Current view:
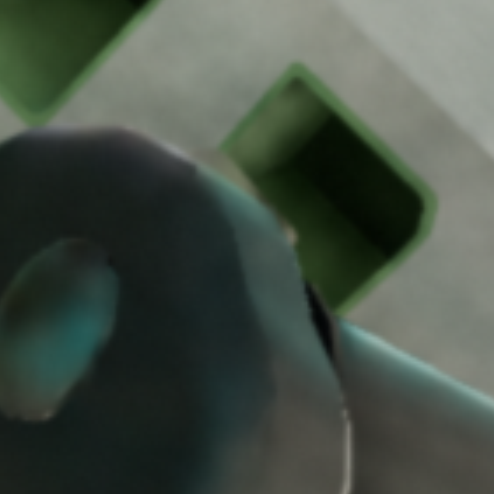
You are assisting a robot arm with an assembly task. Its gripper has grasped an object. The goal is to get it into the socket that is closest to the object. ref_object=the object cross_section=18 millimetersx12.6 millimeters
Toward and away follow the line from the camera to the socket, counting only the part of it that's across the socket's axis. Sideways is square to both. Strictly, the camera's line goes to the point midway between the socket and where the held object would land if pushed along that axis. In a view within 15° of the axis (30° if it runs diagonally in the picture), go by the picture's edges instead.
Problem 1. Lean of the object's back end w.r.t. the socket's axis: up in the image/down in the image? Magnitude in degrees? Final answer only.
up, 11°

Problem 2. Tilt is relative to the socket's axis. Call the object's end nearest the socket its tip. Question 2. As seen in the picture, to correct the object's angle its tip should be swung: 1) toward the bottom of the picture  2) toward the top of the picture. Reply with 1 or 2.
2

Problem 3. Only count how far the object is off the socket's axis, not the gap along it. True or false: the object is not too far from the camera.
False

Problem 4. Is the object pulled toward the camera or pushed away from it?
pushed

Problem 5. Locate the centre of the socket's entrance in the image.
(288, 225)

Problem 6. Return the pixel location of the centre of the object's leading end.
(201, 255)

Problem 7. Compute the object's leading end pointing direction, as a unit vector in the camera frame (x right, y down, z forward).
[0.56, 0.06, 0.83]

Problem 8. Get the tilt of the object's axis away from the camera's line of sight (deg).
26°

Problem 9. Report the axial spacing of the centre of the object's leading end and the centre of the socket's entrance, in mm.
9 mm

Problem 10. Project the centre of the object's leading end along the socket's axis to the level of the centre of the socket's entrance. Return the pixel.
(238, 234)
